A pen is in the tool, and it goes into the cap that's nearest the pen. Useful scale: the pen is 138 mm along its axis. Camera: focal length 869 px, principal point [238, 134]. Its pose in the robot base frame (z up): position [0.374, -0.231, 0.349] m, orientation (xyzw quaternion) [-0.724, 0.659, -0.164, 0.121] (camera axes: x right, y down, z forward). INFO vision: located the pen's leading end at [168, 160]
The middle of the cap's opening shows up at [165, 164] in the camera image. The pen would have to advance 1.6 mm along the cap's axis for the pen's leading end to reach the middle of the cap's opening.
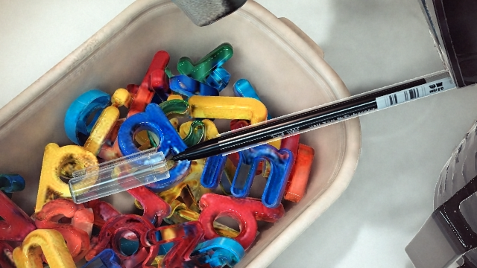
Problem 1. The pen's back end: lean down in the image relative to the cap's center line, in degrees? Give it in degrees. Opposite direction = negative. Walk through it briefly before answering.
Leading end at [168, 160]
50 mm back along its center line: [297, 122]
If it were straight, that would be at [297, 121]
The difference has a component of 1.1 px down in the image
At about 2.68 px/mm, that's 1.1 / 2.68 = 0.4 mm
Its back end leans asin(0.4 / 50) = 0° that way
=> 0
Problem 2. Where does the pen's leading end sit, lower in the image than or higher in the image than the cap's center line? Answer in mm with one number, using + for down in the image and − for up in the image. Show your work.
Leading end at [168, 160], cap at [165, 164]
Gap along the axis ≈ 1.6 mm
Pushed straight in, it lands at [164, 161]
Its miss has a component of 3.1 px up in the image
Scale that way ≈ 2.67 px/mm
Offset = 3.1 / 2.67 = 1.2 mm
=> -1.2
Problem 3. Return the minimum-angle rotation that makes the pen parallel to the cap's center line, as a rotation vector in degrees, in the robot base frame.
[-1, 0, 0]
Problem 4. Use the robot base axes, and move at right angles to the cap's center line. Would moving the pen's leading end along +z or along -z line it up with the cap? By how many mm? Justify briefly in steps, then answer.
Move down in the image ≈ 1.2 mm, along [-0.86, -0.38, -0.35]
Move farther from the camera ≈ 4.3 mm, along [0.39, -0.03, -0.92]
z: 1.2 × -0.35 + 4.3 × -0.92 = -4.4 mm
=> 4.4 mm -z
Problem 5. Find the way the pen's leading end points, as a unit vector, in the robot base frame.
[-0.34, 0.93, -0.16]
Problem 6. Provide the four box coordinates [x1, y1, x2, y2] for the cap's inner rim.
[162, 153, 169, 174]
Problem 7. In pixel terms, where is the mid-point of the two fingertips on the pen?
[467, 75]
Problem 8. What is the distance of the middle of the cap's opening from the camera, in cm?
32.8 cm
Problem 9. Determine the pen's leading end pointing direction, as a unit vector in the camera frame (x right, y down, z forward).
[-0.96, 0.28, -0.03]
